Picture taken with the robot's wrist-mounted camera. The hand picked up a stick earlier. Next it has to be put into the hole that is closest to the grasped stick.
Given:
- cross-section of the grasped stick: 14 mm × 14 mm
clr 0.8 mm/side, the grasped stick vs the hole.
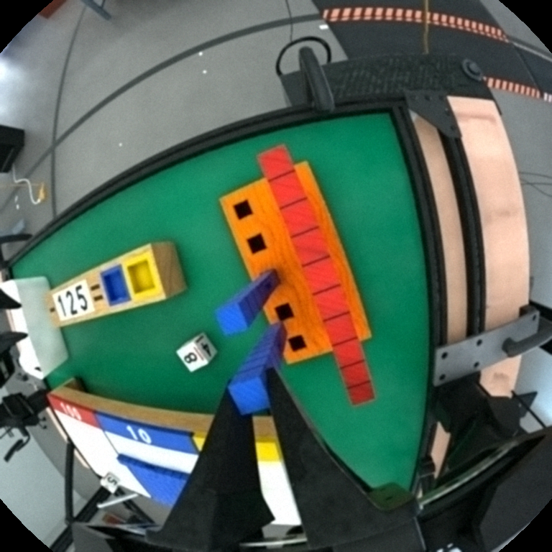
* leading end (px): [278, 329]
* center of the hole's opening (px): [284, 312]
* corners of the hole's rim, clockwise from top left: [273, 307], [289, 302], [295, 317], [279, 322]
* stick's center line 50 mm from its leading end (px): [273, 342]
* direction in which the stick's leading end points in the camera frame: [0.09, 0.02, 1.00]
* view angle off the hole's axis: 20 degrees
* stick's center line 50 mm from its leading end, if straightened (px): [268, 354]
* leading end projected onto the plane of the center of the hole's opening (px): [280, 323]
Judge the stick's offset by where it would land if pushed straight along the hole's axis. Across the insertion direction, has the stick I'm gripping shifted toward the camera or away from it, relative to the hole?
It has shifted away from the camera.
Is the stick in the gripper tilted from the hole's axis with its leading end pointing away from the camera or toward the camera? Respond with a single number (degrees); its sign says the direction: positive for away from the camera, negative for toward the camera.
12
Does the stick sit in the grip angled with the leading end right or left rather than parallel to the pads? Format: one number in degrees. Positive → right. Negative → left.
0
